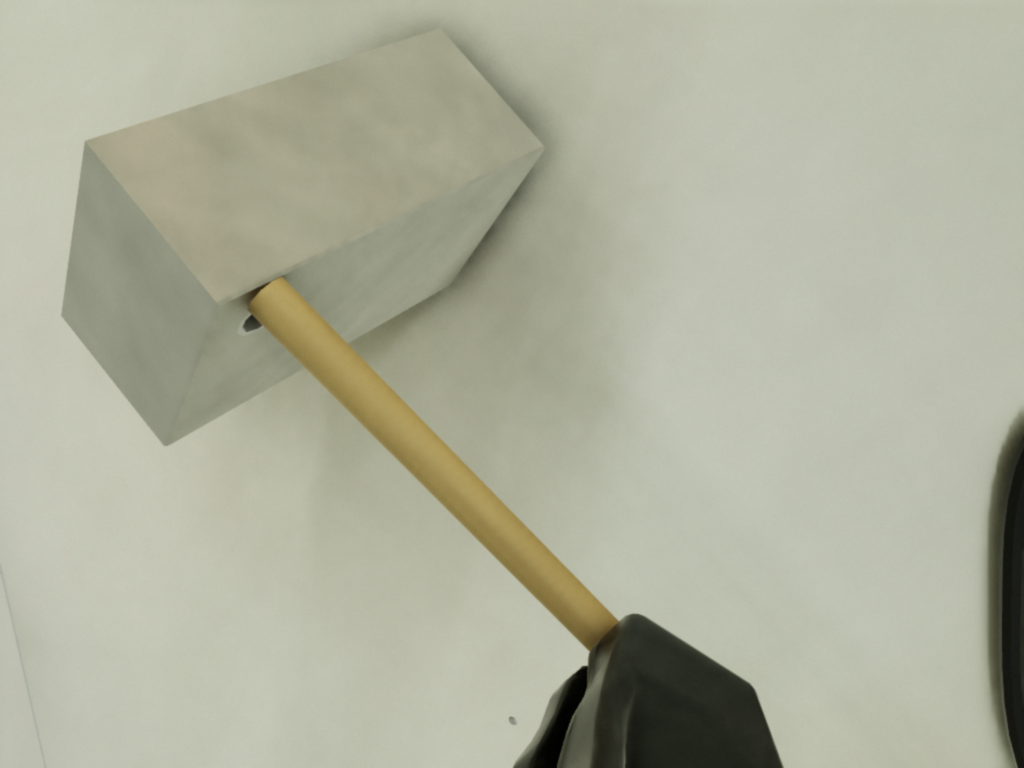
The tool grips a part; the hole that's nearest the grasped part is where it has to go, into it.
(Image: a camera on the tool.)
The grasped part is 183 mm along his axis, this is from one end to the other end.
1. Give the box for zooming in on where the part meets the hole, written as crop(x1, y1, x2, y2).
crop(180, 200, 440, 460)
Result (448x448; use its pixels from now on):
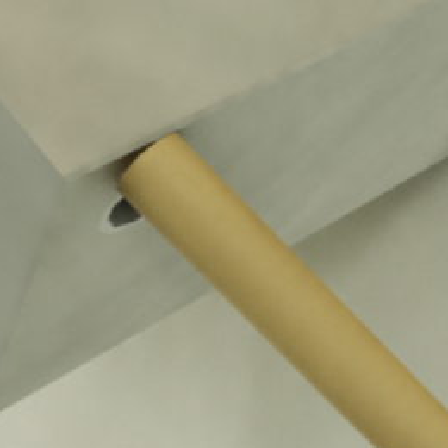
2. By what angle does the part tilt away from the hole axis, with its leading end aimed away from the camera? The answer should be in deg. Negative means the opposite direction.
-4
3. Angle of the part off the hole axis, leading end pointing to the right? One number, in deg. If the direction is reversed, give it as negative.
-5
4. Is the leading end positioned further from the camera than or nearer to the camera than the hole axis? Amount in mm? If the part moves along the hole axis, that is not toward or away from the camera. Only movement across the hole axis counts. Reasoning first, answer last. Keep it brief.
Leading end at (148, 162), hole at (145, 196)
Gap along the axis ≈ 0.5 mm
Pushed straight in, it lands at (144, 157)
Its miss has a component of 32.3 px nearer to the camera
Scale that way ≈ 4.04 px/mm
Offset = 32.3 / 4.04 = 8.0 mm
Answer: Nearer, 8.0 mm
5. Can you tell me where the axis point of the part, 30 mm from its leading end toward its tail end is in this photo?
(414, 431)
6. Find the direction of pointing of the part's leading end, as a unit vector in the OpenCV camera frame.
[-0.70, -0.71, 0.01]
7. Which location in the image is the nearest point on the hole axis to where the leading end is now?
(149, 201)
